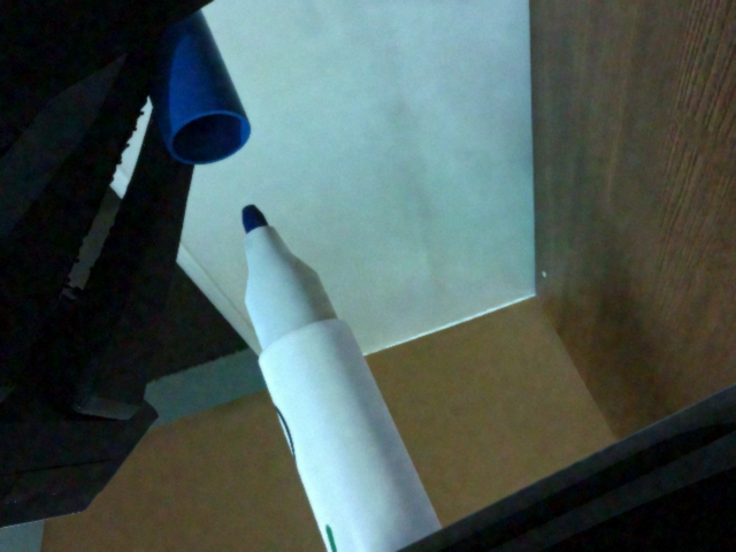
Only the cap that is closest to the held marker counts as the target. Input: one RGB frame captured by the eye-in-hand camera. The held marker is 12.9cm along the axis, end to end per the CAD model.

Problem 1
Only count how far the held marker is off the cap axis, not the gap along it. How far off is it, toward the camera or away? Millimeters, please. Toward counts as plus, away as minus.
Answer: -2 mm

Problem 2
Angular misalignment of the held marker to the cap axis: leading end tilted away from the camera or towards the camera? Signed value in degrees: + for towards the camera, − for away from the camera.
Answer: -4

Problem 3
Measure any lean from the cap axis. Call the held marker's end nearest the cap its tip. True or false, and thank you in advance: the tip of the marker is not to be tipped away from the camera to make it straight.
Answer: True
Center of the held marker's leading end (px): (247, 206)
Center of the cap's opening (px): (210, 139)
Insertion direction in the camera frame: [-0.39, -0.87, 0.31]
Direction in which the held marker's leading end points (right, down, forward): [-0.40, -0.84, 0.38]
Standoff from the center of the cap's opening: 14 mm
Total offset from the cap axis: 3 mm
